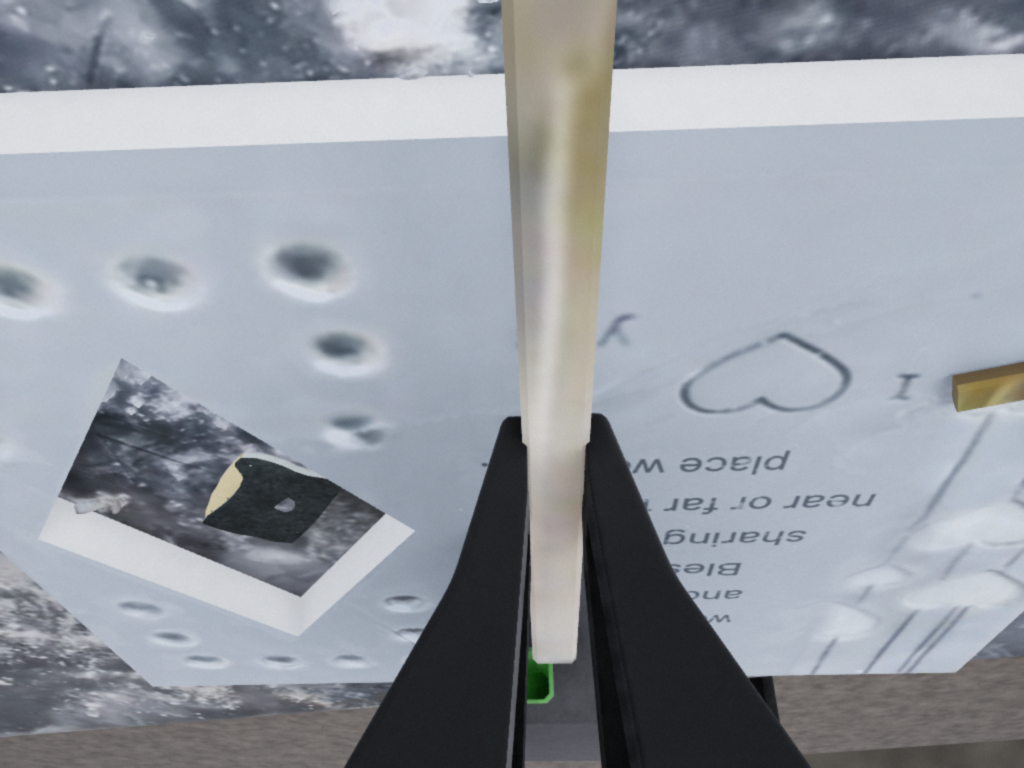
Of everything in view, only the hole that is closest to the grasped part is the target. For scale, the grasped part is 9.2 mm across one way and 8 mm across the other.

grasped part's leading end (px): [554, 645]
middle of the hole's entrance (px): [521, 675]
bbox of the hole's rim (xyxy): [494, 650, 549, 700]
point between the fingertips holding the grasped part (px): [554, 435]
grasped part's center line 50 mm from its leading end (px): [554, 541]
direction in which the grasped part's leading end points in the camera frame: [0.03, 0.58, 0.81]
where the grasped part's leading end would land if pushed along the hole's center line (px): [553, 663]
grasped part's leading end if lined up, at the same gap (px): [520, 656]
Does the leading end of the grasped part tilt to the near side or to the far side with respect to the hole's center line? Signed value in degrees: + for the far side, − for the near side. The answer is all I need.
-1
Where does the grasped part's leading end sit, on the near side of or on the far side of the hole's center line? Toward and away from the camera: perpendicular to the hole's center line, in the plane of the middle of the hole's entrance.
far side
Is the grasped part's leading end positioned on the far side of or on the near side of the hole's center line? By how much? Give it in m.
far side, 0.0024 m
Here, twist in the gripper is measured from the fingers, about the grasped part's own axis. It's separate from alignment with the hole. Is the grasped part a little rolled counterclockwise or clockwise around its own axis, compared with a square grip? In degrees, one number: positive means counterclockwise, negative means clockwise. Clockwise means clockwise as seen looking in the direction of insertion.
-1
